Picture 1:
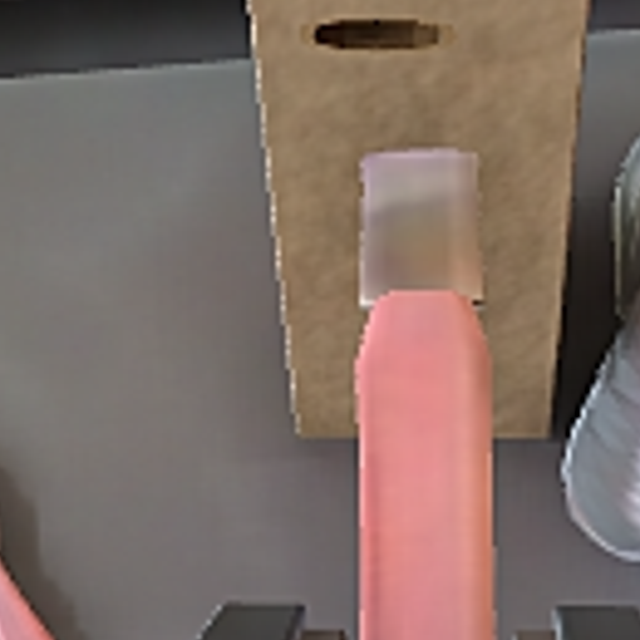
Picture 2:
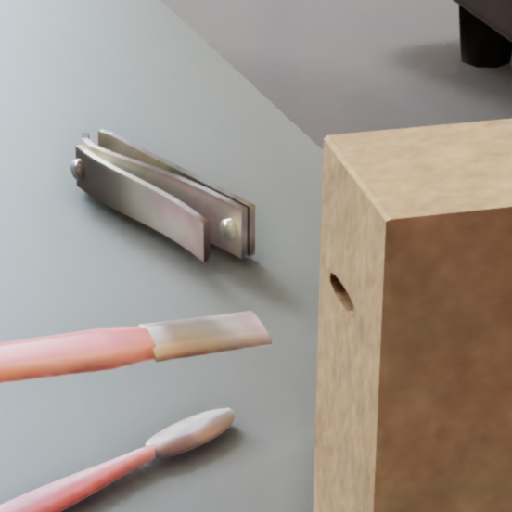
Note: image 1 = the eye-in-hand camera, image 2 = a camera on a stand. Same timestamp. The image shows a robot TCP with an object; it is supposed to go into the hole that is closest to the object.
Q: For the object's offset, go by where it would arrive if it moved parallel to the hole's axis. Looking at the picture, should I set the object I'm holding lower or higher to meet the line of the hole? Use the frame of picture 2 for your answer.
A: higher
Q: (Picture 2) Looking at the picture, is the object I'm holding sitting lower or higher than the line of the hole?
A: lower
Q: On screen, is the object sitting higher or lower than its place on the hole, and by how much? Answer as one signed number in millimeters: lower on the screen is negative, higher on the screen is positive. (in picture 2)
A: -3 mm
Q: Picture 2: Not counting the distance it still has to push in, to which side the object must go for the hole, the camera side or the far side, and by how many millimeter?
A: To the far side, 2 mm.
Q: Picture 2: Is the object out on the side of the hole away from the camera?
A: No
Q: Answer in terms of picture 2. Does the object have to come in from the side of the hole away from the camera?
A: No
